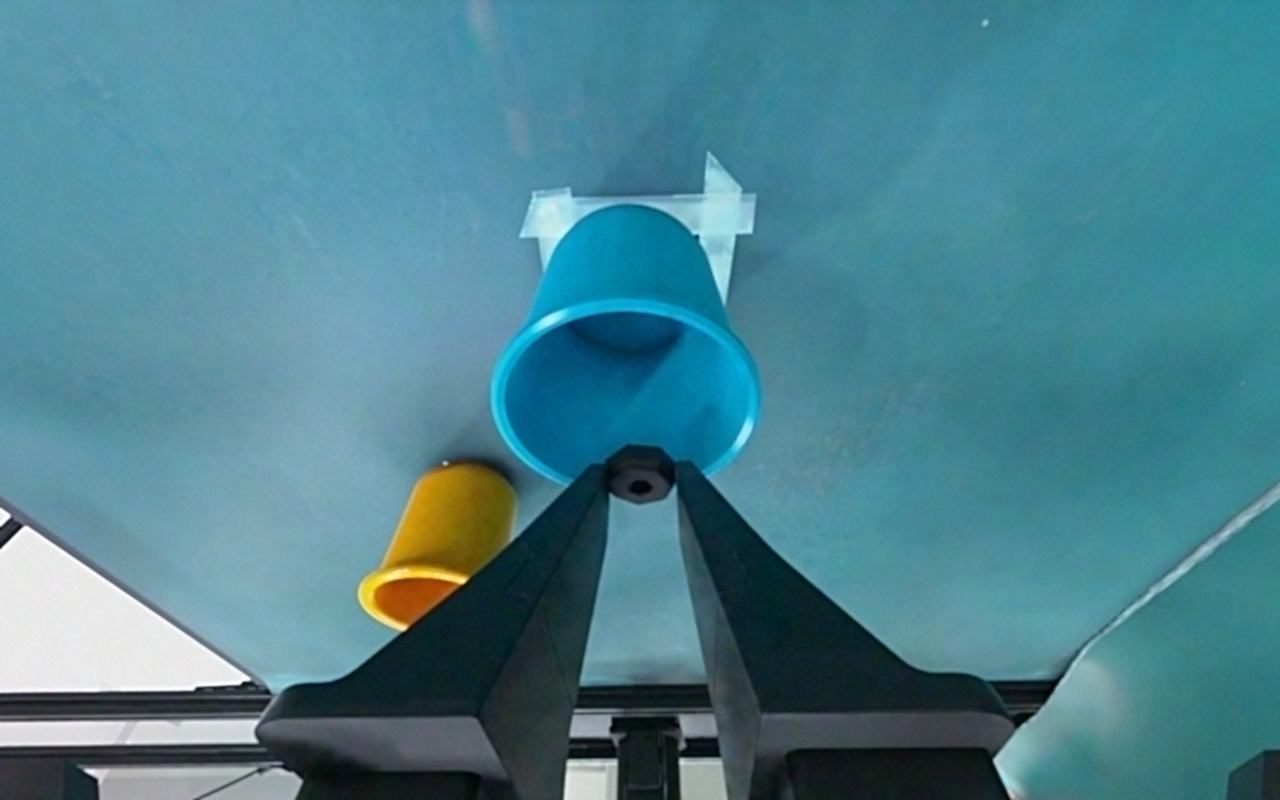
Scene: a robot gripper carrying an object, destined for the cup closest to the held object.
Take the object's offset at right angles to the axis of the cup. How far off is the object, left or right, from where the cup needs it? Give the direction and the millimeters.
3.6 mm right

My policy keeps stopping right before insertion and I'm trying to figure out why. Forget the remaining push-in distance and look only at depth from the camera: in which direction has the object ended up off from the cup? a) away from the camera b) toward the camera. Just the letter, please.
a

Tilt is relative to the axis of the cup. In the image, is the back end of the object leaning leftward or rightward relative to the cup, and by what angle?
Leftward, 2.3°

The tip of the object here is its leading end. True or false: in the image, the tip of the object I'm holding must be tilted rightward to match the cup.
False

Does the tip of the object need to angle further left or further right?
Further left
